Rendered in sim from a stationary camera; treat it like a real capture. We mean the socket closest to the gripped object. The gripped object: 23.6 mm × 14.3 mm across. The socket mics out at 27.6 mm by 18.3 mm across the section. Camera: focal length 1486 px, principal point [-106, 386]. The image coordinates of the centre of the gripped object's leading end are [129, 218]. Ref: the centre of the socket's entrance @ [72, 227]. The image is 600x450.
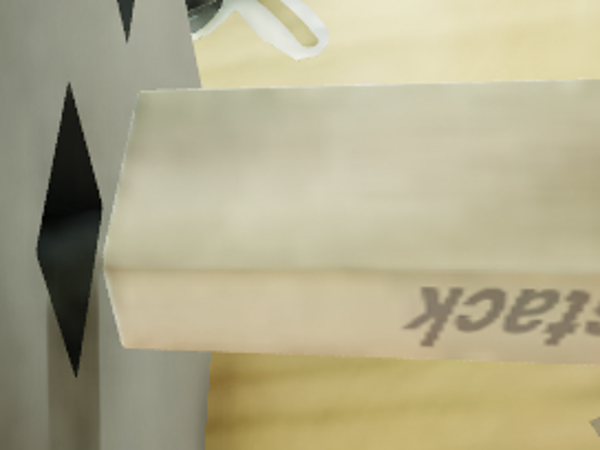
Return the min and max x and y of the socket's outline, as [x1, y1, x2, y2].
[35, 78, 103, 381]
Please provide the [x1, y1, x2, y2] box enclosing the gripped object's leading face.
[99, 87, 155, 350]
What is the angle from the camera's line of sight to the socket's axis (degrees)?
76.9
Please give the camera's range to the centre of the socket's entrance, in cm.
15.9 cm
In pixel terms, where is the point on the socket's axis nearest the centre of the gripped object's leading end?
[129, 221]
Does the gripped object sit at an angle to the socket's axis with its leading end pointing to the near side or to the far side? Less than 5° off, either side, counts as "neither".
neither
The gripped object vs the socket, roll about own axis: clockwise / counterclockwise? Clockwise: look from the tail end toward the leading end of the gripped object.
Counterclockwise
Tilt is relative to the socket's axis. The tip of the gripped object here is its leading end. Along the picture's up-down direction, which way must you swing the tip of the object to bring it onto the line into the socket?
Downward
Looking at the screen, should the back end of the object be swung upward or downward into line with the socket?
upward
